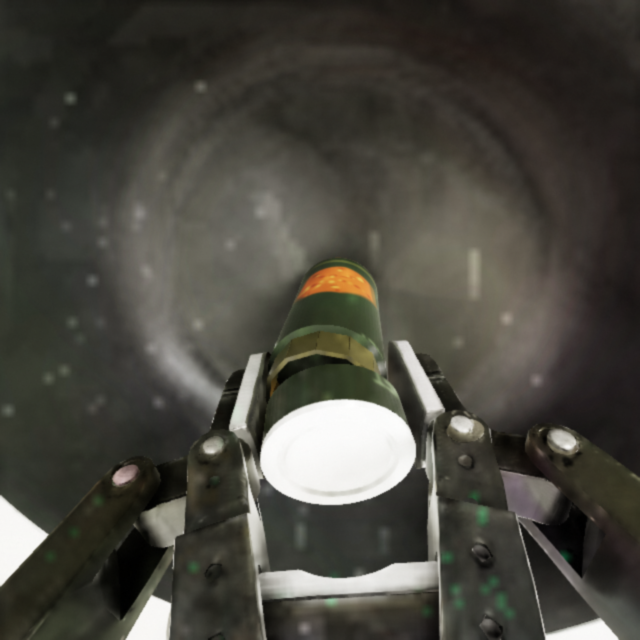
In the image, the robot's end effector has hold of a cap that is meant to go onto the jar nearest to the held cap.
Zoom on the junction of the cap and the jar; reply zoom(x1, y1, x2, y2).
zoom(140, 250, 410, 520)
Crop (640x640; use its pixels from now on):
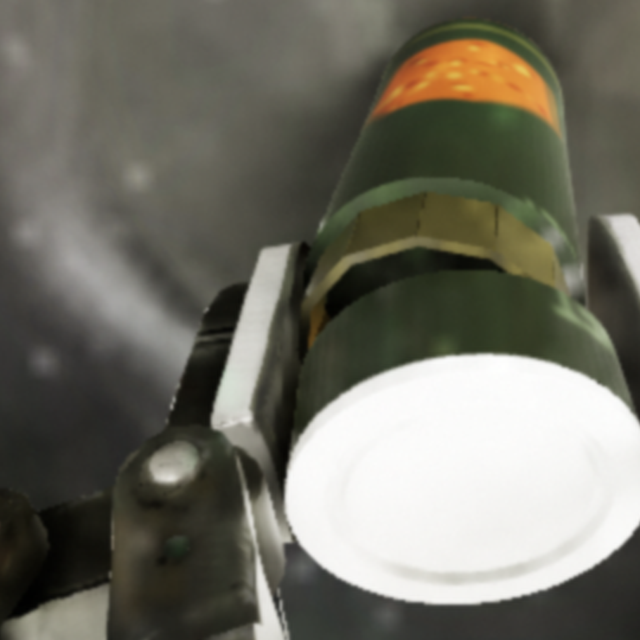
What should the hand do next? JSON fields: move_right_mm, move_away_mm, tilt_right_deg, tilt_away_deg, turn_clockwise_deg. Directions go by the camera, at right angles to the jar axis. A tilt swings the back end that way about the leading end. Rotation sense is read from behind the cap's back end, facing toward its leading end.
{"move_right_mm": -3.9, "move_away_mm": -1.8, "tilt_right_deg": -9, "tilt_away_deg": -3, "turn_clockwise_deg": 0}
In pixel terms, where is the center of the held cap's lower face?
[459, 397]
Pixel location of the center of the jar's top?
[433, 358]
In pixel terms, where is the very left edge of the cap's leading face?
[296, 393]
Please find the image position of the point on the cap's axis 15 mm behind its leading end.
[470, 503]
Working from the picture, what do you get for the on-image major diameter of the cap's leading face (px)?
322 px
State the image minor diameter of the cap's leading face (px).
231 px
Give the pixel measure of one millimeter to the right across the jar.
7.8
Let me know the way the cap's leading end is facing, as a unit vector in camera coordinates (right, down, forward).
[-0.04, -0.51, 0.86]
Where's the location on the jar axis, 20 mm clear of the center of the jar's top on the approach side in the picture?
[414, 484]
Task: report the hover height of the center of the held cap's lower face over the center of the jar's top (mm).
4.3 mm
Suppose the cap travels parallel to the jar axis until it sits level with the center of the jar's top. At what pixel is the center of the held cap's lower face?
[462, 373]
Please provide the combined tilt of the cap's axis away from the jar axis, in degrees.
9.8°
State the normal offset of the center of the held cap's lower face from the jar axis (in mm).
4.3 mm
